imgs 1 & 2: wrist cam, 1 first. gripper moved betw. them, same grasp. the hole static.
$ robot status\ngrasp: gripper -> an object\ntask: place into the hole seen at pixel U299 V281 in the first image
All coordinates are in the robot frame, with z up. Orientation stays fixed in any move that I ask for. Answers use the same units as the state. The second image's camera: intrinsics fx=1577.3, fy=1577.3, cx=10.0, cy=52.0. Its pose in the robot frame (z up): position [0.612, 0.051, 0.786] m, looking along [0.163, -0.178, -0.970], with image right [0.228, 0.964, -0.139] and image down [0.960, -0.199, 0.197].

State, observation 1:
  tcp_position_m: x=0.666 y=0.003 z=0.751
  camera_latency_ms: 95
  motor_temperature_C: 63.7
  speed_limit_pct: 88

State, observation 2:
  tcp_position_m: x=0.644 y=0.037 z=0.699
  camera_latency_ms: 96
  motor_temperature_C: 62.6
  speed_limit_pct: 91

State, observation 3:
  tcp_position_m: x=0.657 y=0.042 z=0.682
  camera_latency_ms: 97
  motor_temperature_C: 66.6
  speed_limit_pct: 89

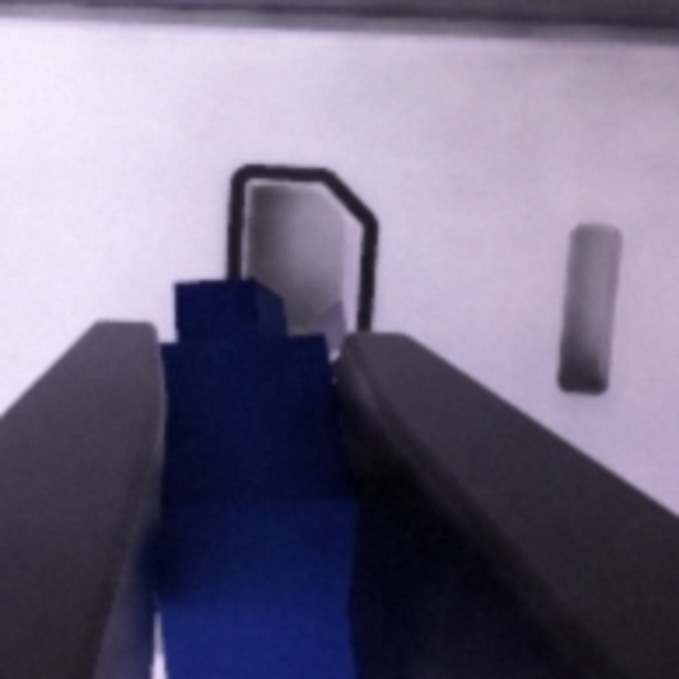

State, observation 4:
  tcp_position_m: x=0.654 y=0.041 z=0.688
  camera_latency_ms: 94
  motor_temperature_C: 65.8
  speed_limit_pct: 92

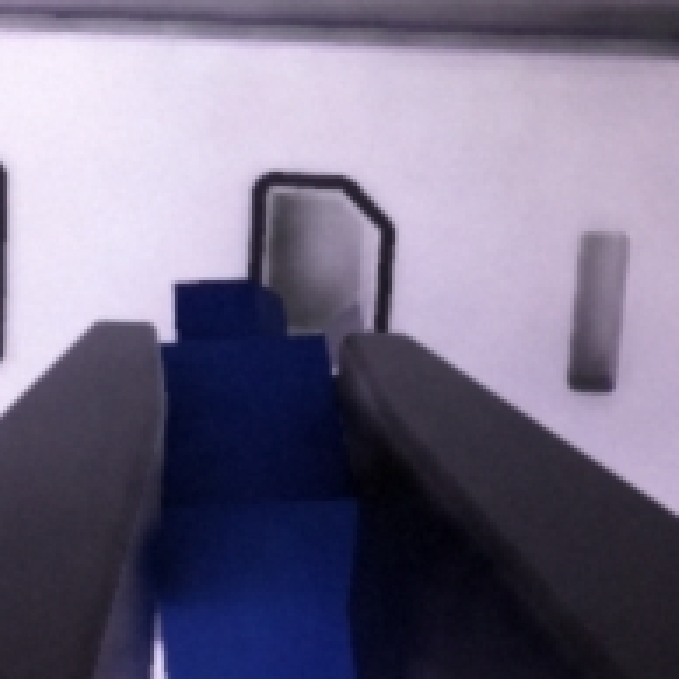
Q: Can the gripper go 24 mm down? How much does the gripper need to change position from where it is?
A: x=0.000 y=0.000 z=-0.024
